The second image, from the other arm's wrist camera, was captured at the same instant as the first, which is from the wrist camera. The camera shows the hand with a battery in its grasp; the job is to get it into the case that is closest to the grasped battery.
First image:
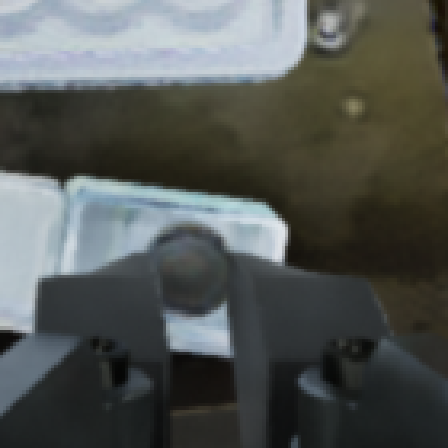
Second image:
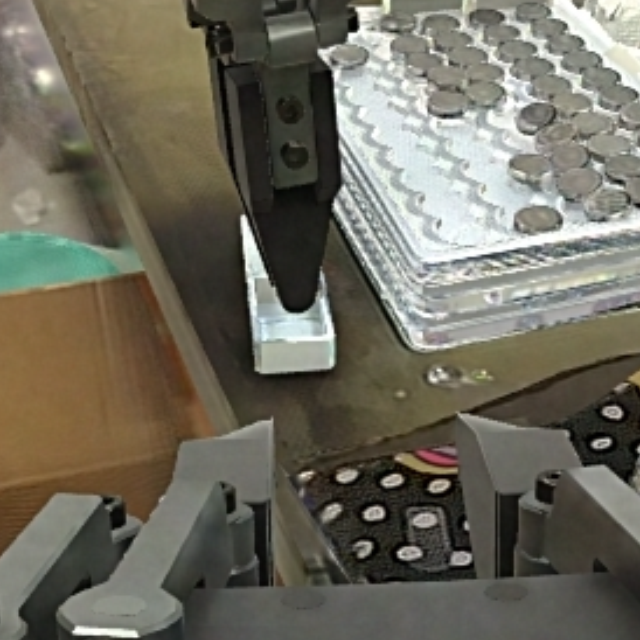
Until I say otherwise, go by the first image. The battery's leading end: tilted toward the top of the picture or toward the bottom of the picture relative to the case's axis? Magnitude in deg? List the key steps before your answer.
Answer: Leading end at (187, 265)
10 mm back along its center line: (191, 292)
If it were straight, that would be at (204, 286)
The difference has a component of 5.7 px toward the bottom of the picture
At about 8.58 px/mm, that's 5.7 / 8.58 = 0.7 mm
Its rear end leans asin(0.7 / 10) = 4° that way, so its leading end points toward the top of the picture
So: Up, 4 degrees
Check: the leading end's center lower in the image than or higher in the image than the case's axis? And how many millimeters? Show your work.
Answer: Leading end at (187, 265), case at (170, 275)
Gap along the axis ≈ 2.9 mm
Pushed straight in, it lands at (183, 259)
Its miss has a component of 15.9 px toward the top of the picture
Scale that way ≈ 8.11 px/mm
Offset = 15.9 / 8.11 = 2.0 mm
So: Higher, 2.0 mm
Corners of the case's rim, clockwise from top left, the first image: (83, 199), (278, 227), (257, 350), (61, 325)
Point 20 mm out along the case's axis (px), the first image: (203, 320)
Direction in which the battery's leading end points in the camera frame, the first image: [-0.02, -0.09, 1.00]
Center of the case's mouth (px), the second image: (289, 306)
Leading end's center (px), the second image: (299, 298)
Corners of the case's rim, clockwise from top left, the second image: (253, 277), (318, 273), (328, 335), (260, 340)
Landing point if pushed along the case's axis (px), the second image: (299, 308)
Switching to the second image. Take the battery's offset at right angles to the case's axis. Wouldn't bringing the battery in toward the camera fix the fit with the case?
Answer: No
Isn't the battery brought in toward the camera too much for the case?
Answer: Yes
